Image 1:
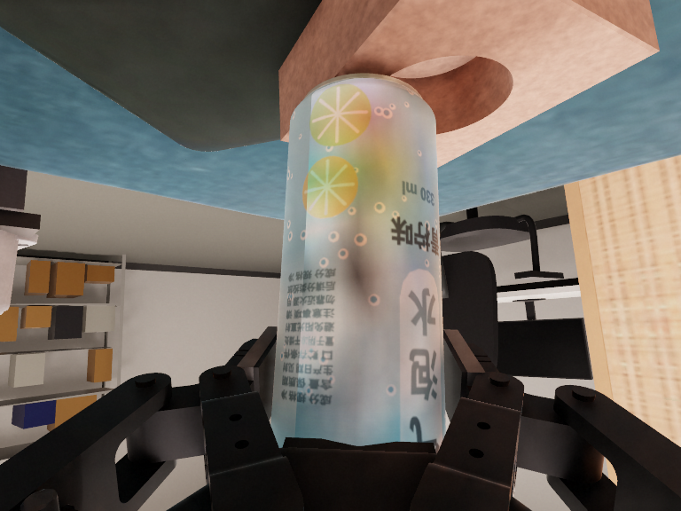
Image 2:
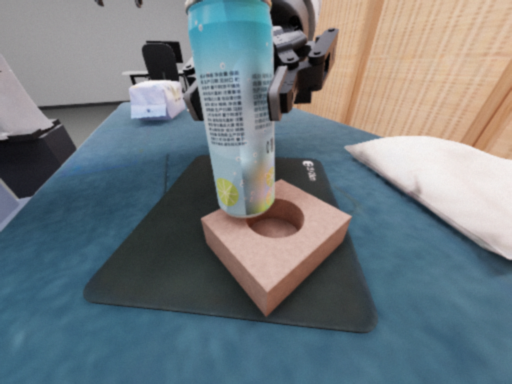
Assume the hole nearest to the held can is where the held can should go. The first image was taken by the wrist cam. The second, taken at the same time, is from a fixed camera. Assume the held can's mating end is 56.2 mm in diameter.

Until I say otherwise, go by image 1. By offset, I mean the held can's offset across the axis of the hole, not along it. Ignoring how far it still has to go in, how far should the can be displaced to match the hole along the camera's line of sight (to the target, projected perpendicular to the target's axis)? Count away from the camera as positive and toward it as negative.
+7.9 mm

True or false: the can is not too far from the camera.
True

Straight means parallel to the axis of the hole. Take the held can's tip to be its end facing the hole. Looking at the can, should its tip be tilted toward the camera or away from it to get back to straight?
toward

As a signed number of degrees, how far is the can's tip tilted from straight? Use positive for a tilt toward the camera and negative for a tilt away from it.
-4°

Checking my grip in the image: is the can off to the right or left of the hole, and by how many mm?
Left, 28.8 mm

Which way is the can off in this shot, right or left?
It's off to the left.

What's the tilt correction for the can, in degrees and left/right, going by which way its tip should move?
4° left
